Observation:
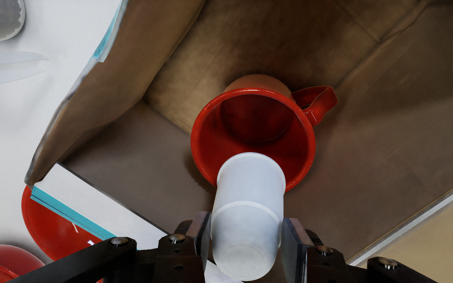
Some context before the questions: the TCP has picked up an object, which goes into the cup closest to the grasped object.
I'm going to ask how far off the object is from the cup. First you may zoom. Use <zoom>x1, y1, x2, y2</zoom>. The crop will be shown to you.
<zoom>120, 3, 400, 283</zoom>
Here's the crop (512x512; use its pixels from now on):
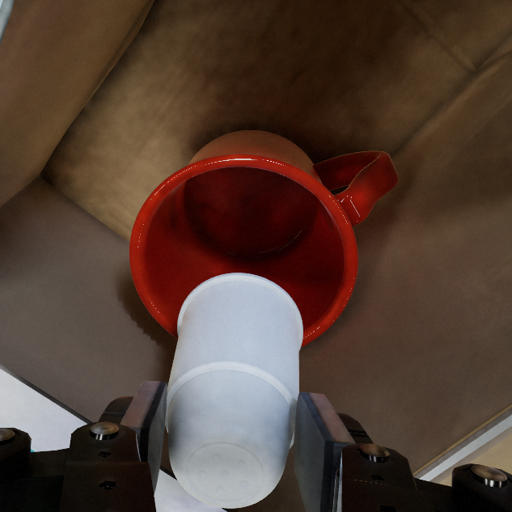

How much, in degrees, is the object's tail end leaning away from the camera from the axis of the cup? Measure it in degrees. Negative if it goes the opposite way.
-4

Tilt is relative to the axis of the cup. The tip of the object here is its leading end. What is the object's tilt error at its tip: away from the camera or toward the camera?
The tip is off by 4° away from the camera.

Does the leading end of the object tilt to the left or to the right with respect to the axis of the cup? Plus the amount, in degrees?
0 degrees

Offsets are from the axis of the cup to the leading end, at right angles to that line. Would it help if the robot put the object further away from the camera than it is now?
No

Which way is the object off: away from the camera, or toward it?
away

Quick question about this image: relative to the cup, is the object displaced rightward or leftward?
It's displaced rightward.
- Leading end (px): (239, 327)
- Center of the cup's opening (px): (239, 267)
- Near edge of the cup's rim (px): (253, 166)
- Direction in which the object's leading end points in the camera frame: [0.13, -0.37, 0.92]
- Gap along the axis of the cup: 22.6 mm
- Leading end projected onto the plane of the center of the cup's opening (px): (243, 296)
